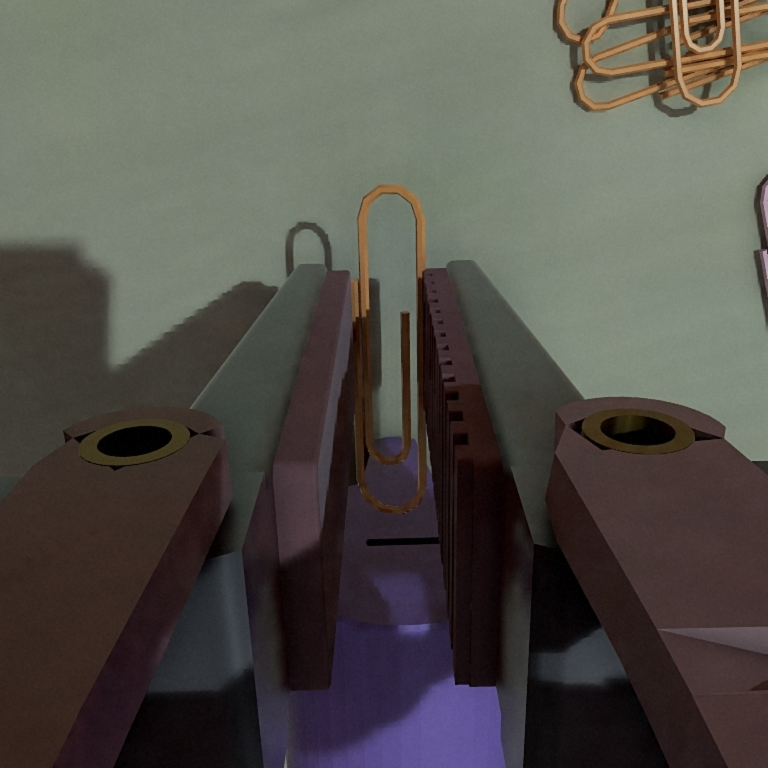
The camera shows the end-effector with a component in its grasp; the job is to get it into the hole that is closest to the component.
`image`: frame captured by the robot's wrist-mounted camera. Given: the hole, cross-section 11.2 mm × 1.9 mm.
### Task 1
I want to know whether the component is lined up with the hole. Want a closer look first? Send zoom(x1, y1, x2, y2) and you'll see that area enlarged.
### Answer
zoom(170, 300, 560, 690)
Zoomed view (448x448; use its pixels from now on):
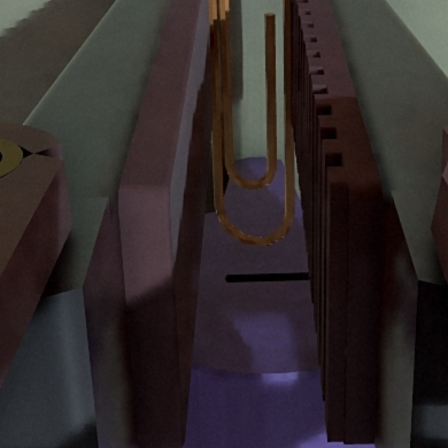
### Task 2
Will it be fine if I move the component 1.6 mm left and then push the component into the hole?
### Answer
Not yet. That move goes the wrong way. Turn the component 16.3 degrees counterclockwise, as seen from its back end. Shift the component 1.6 mm right. Then push it straight in.
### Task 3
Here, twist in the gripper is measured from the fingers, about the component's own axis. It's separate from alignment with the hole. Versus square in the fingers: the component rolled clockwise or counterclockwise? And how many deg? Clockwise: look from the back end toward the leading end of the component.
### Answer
Clockwise, 14.8 degrees
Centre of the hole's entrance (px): (267, 277)
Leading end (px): (254, 244)
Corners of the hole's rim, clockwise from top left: (224, 274), (310, 272), (312, 280), (224, 282)
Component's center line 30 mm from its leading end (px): (249, 17)
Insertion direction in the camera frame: [0.02, 0.93, 0.37]
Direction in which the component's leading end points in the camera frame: [0.02, 0.93, 0.36]
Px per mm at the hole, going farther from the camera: 4.3
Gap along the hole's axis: 4.7 mm
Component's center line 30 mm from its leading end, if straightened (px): (251, 19)
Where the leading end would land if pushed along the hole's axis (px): (255, 276)
